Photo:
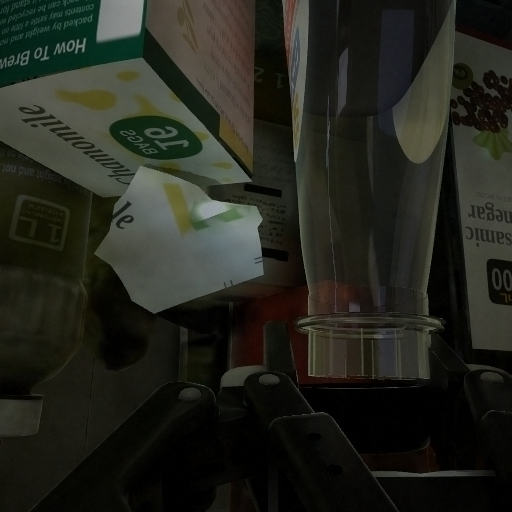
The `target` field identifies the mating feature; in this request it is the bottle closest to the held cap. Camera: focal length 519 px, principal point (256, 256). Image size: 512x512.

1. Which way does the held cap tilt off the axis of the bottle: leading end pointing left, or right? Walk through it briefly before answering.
Leading end at (353, 384)
10 mm back along its center line: (355, 421)
If it were straight, that would be at (354, 421)
The difference has a component of 1.1 px right
At about 3.59 px/mm, that's 1.1 / 3.59 = 0.3 mm
Its rear end leans asin(0.3 / 10) = 2° that way, so its leading end points left
Final answer: Left
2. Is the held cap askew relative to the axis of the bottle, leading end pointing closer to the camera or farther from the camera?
Closer
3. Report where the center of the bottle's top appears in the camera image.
(368, 377)
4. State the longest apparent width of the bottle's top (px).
123
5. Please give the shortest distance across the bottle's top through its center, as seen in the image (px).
4
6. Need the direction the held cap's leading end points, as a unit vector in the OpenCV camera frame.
[-0.01, -0.98, 0.20]
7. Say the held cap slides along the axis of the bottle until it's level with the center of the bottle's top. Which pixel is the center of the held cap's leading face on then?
(353, 377)
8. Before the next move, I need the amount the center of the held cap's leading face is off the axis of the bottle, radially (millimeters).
4.1
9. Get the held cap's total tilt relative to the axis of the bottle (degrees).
4
